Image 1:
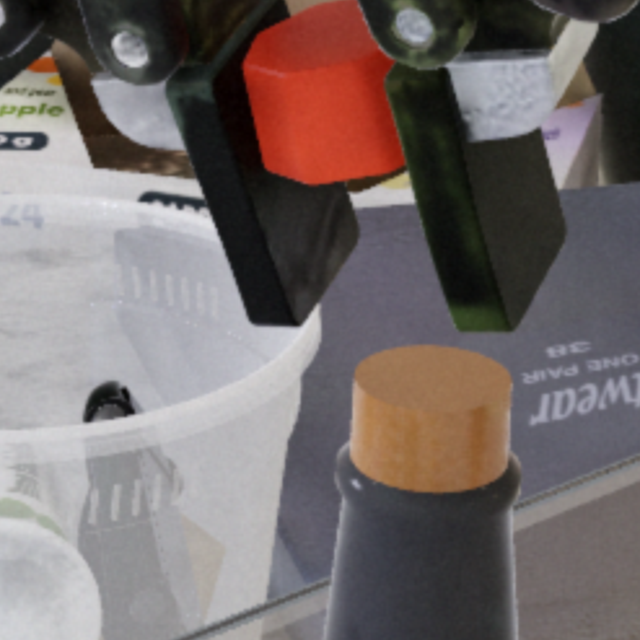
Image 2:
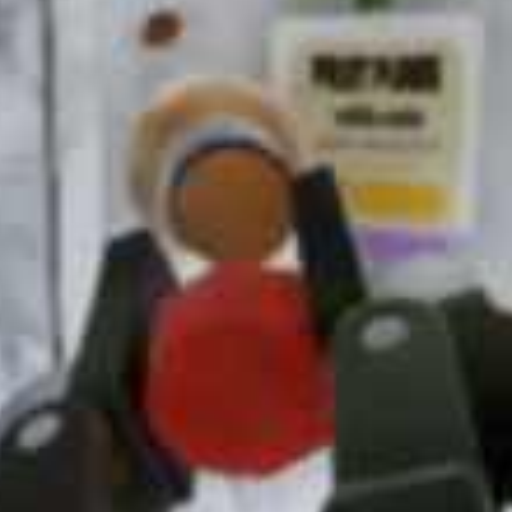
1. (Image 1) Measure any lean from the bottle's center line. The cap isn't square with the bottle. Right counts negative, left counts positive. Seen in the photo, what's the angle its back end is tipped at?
15°
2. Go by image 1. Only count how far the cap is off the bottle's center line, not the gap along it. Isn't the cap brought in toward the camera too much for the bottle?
Yes
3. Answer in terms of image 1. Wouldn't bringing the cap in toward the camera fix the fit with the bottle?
No
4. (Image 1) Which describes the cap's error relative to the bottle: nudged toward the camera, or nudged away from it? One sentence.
It's nudged toward the camera.
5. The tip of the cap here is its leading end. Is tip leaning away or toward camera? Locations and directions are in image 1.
away
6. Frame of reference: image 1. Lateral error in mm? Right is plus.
-9.9 mm
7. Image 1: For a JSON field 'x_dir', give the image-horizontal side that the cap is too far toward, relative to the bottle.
left
